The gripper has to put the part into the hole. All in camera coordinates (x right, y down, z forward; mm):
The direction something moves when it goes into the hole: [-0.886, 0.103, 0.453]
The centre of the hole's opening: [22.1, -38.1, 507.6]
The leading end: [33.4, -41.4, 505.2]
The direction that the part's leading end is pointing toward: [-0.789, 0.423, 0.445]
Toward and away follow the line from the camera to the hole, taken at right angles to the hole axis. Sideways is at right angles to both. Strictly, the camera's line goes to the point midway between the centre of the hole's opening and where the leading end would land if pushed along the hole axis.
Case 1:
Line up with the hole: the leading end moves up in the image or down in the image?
Down
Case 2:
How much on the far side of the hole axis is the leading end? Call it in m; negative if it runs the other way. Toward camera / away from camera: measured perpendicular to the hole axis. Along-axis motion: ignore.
+0.0033
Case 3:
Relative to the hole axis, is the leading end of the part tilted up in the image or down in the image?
Down
